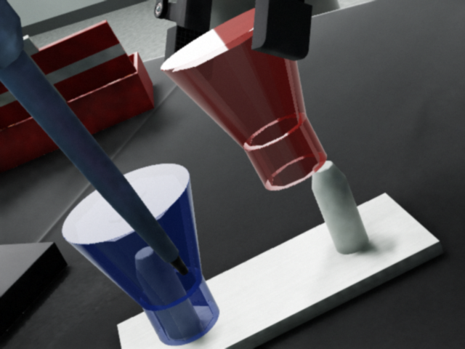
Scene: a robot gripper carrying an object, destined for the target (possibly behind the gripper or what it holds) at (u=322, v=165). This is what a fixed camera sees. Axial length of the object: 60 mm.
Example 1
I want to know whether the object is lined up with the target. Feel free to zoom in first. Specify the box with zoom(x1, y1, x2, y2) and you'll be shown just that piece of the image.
zoom(230, 70, 370, 210)
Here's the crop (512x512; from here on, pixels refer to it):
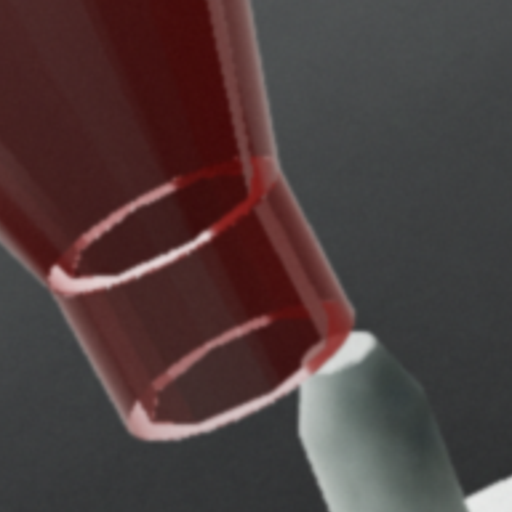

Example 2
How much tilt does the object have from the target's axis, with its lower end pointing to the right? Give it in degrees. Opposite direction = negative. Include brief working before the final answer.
Lower end at [240, 371]
30 mm back along its center line: [109, 127]
If it were straight, that would be at [140, 124]
The difference has a component of 30.6 px to the left
At about 9.89 px/mm, that's 30.6 / 9.89 = 3.1 mm
Its rear end leans asin(3.1 / 30) = 6° that way, so its lower end points to the right
So: 6

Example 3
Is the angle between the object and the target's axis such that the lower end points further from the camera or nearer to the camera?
Nearer

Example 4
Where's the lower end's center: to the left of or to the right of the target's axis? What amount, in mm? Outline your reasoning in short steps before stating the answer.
Lower end at [240, 371], target at [337, 350]
Gap along the axis ≈ 2.5 mm
Pushed straight on, it lands at [248, 390]
Its miss has a component of 97.2 px to the left
Scale that way ≈ 9.52 px/mm
Offset = 97.2 / 9.52 = 10.2 mm
So: Left, 10.2 mm
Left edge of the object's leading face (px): [127, 428]
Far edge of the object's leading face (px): [228, 331]
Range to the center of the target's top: 30.0 cm
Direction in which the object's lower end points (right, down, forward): [0.47, 0.83, 0.30]
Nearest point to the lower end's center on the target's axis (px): [329, 330]
